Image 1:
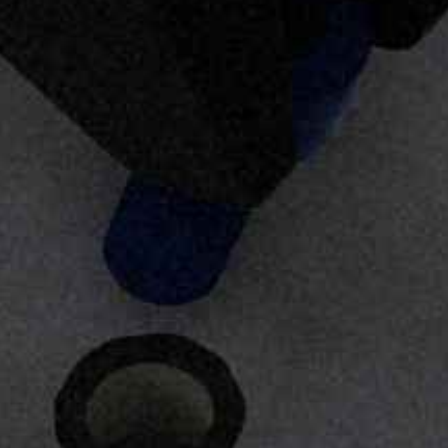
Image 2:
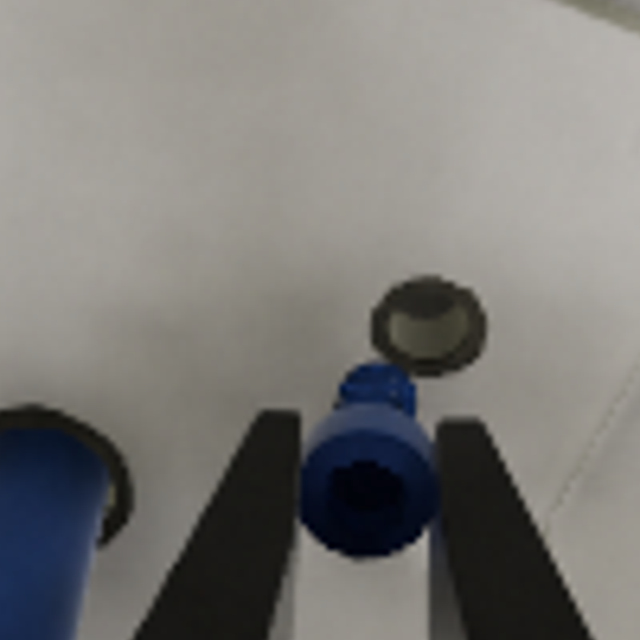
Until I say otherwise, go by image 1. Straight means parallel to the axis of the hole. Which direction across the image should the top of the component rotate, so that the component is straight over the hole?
Left
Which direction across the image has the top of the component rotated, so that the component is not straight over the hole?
Right
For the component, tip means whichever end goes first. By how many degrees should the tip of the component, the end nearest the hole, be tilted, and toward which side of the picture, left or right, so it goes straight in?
13° to the right
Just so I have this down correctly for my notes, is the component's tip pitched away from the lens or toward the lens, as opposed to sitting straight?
Away
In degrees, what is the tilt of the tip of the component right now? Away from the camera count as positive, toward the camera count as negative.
+5°
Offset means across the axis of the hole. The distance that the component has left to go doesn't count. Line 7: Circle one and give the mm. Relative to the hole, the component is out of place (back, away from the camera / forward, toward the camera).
Back, away from the camera, 6 mm
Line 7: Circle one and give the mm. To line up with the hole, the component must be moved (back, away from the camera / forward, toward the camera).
Forward, toward the camera, 6 mm
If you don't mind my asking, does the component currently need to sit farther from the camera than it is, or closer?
closer
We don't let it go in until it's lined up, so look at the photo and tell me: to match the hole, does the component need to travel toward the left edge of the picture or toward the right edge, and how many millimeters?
Toward the left edge, 1 mm
